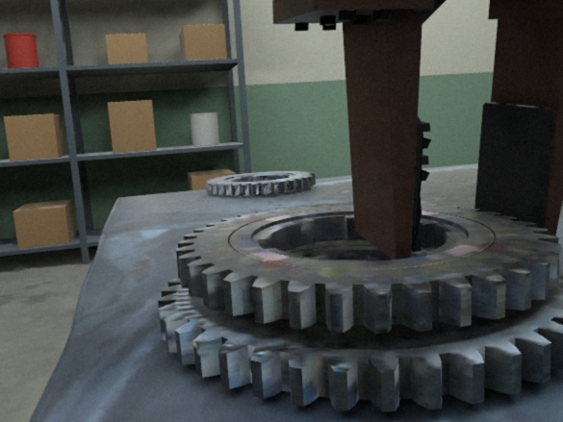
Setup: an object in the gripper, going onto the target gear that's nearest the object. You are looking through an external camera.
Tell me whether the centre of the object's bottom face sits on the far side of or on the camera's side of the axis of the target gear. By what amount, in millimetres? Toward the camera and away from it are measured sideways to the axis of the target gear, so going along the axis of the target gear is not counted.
0 mm

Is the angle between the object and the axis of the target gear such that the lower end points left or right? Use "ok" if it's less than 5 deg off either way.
ok

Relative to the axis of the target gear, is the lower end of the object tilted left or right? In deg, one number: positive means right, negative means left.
-1

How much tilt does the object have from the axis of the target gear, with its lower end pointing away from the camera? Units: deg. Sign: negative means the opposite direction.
1
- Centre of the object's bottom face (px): [356, 265]
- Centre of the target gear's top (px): [356, 275]
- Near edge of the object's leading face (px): [358, 336]
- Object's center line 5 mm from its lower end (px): [355, 247]
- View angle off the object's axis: 73 deg
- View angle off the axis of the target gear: 73 deg
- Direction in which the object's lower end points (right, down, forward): [0.06, 0.98, 0.17]
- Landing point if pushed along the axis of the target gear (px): [356, 275]
